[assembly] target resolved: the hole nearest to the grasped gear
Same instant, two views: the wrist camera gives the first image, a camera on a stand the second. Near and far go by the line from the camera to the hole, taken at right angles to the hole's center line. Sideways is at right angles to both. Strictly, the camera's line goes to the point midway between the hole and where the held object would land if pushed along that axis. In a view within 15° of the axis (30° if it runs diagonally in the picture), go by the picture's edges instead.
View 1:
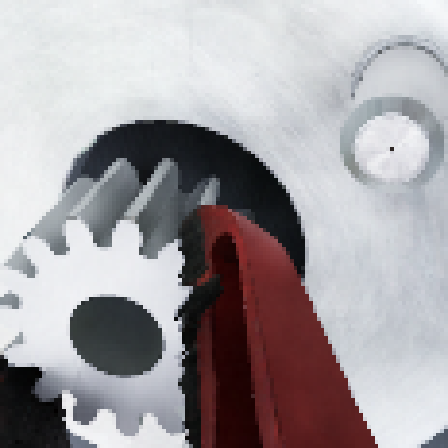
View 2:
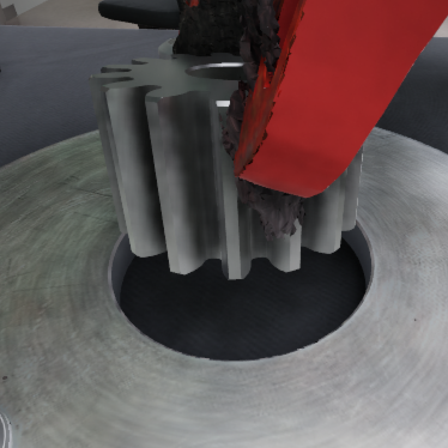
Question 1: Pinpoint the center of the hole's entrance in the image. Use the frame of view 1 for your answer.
(175, 242)
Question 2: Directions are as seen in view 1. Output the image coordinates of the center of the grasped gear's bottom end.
(156, 264)
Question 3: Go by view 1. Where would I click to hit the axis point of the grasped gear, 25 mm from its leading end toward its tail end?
(115, 336)
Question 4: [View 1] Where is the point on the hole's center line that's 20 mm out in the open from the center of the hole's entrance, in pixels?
(134, 296)
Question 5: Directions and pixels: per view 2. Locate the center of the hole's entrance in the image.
(245, 247)
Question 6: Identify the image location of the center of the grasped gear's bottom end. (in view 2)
(241, 211)
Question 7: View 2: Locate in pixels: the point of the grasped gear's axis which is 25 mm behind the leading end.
(235, 72)
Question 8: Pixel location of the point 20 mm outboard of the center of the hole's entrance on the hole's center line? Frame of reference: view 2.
(242, 160)
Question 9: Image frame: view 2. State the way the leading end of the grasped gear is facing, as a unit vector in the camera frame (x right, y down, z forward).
[-0.03, 0.88, 0.48]
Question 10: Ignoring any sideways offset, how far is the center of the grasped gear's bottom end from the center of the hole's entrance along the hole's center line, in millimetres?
9.2 mm
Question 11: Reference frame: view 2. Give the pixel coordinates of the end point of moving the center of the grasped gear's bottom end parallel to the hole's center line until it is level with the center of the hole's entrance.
(243, 247)
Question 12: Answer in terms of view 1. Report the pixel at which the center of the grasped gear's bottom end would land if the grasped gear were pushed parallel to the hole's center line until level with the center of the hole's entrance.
(174, 240)
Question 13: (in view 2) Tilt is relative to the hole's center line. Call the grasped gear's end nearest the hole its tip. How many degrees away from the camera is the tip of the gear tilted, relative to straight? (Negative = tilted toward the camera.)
-9.0°
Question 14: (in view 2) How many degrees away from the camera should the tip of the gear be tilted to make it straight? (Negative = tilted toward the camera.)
9.0°
